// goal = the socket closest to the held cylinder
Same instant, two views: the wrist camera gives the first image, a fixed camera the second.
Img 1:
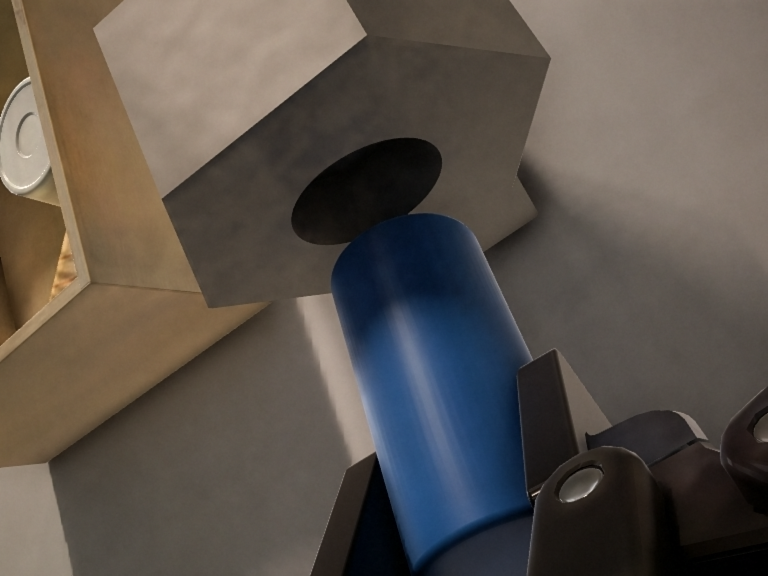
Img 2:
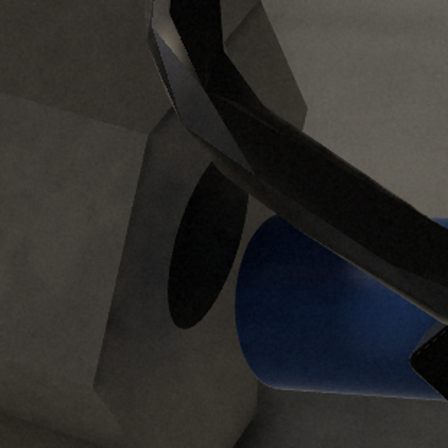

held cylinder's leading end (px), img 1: x=404, y=267
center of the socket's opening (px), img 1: x=368, y=195
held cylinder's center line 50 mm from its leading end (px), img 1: x=494, y=509
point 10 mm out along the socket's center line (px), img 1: x=391, y=237
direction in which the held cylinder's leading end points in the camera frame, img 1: [-0.25, -0.73, 0.64]
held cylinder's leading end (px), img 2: x=277, y=300
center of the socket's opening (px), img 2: x=209, y=238
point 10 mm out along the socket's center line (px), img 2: x=264, y=255
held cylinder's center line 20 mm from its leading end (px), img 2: x=385, y=305
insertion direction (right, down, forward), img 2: [-0.90, -0.26, 0.33]
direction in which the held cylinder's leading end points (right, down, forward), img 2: [-0.85, -0.02, 0.52]
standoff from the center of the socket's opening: 13 mm
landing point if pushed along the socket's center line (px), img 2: x=203, y=277
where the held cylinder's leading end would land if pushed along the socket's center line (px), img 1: x=374, y=211

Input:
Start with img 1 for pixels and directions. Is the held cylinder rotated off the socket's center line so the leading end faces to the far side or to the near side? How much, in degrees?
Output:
far side, 17 degrees

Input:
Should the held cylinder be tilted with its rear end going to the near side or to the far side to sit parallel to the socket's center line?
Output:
far side

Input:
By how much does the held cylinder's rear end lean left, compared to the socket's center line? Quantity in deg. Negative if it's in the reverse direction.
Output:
+6

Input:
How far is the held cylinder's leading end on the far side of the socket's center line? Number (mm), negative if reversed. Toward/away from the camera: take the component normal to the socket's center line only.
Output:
+7

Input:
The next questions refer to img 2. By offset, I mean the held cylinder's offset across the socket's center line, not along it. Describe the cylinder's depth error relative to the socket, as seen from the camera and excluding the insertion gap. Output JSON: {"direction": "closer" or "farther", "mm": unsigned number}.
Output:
{"direction": "farther", "mm": 3}

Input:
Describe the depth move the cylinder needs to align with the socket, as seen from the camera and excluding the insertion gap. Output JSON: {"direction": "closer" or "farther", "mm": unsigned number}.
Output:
{"direction": "closer", "mm": 3}

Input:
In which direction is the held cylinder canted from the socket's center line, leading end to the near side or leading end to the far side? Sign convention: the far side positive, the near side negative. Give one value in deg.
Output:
+13

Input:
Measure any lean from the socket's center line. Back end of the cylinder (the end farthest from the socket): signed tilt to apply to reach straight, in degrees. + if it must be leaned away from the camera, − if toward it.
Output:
13°
